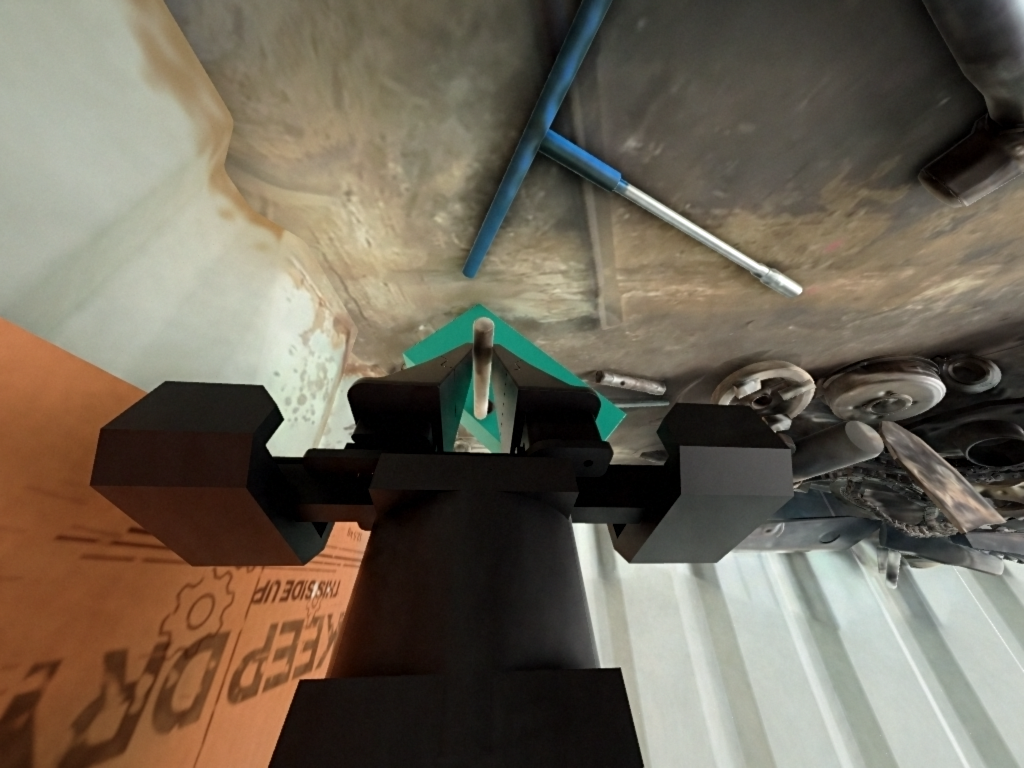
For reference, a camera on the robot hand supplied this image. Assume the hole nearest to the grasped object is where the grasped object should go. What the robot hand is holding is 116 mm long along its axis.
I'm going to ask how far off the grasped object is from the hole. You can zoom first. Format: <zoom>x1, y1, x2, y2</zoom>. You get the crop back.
<zoom>420, 350, 520, 450</zoom>
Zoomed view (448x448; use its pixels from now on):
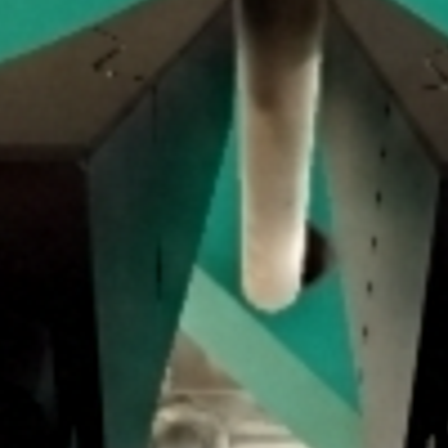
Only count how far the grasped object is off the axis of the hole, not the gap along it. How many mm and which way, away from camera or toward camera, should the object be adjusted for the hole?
9.9 mm away from the camera.
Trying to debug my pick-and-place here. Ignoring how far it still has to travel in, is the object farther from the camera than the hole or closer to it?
Closer
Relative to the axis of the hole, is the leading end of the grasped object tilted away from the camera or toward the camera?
away
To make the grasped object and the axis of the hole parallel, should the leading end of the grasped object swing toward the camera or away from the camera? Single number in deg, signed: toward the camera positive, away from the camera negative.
5
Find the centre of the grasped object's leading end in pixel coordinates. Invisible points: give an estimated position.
(271, 287)
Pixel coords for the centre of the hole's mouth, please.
(293, 254)
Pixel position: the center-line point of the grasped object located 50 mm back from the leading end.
(275, 161)
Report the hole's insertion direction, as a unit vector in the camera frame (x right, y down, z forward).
[-0.10, 0.54, 0.84]
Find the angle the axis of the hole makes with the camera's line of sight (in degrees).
28 degrees
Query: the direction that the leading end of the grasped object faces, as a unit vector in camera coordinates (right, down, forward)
[-0.10, 0.46, 0.88]
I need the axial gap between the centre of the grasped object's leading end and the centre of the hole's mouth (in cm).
0.56 cm
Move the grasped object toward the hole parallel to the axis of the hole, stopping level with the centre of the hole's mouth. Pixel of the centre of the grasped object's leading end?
(270, 301)
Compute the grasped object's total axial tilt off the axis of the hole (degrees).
5 degrees
